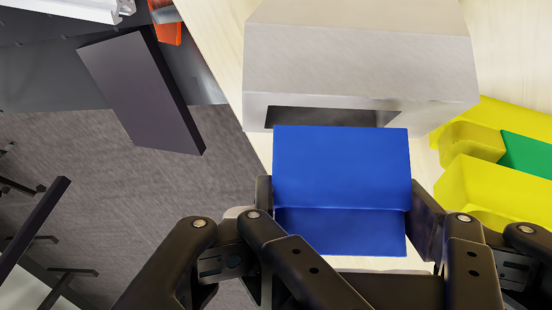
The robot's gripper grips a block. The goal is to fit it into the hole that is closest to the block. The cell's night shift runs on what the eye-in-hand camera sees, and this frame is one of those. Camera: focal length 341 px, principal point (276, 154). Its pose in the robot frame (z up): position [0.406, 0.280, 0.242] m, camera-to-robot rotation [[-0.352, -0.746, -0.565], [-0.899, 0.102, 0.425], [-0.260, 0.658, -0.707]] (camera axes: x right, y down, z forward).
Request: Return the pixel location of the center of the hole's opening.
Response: (328, 120)
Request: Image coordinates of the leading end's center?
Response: (334, 136)
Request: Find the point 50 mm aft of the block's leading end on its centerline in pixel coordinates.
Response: (337, 236)
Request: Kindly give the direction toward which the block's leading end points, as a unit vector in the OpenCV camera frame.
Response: [0.02, -0.96, 0.27]
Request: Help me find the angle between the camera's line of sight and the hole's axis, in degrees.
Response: 70 deg
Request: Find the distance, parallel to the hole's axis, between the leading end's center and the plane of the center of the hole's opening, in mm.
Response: 10 mm
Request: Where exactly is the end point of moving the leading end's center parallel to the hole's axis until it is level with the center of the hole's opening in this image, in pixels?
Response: (334, 118)
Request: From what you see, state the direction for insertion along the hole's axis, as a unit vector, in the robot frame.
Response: [0.58, 0.00, -0.82]
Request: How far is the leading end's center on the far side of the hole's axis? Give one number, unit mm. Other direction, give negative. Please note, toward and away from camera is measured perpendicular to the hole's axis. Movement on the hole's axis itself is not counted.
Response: -2
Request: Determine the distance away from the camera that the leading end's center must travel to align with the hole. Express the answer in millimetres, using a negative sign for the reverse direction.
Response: 2
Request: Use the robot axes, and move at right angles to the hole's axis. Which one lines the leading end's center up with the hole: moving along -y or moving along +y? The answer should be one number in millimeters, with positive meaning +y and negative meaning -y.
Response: 4
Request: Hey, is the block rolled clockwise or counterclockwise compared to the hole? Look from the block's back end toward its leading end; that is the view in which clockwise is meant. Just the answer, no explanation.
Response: Counterclockwise
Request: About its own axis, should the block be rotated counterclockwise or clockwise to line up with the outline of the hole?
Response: Clockwise
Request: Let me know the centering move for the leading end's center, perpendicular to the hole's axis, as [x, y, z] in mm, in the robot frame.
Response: [-1.2, 3.7, -0.8]
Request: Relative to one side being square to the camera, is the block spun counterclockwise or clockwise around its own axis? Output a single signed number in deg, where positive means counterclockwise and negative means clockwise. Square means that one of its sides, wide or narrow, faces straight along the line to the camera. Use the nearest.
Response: -10
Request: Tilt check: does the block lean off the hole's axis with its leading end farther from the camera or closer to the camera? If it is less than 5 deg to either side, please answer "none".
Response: none
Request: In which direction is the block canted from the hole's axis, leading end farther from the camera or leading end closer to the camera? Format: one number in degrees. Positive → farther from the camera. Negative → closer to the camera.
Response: 1
